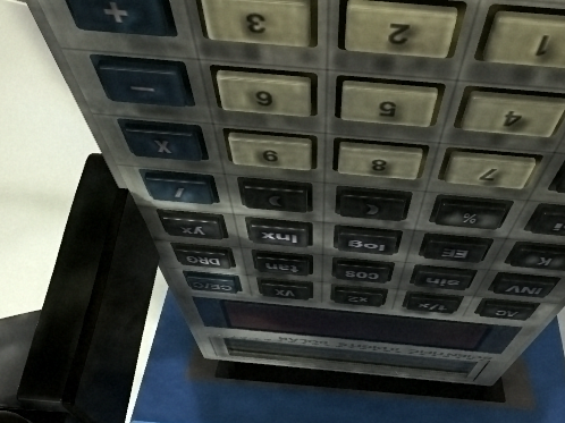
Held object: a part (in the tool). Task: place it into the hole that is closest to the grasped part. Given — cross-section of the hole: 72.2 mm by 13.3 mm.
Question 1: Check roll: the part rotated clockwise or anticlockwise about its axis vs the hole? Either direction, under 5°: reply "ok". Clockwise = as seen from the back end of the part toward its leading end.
ok
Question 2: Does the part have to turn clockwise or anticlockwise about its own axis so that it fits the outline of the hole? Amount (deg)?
Anticlockwise, 1°
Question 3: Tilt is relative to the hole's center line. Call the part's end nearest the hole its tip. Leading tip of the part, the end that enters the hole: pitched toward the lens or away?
Away
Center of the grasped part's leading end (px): [348, 351]
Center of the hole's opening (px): [360, 367]
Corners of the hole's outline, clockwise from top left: [223, 333], [499, 357], [505, 402], [214, 377]
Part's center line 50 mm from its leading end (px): [361, 264]
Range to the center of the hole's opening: 17.1 cm
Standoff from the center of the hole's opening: 6.4 mm
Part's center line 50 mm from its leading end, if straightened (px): [368, 205]
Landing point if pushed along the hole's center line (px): [347, 364]
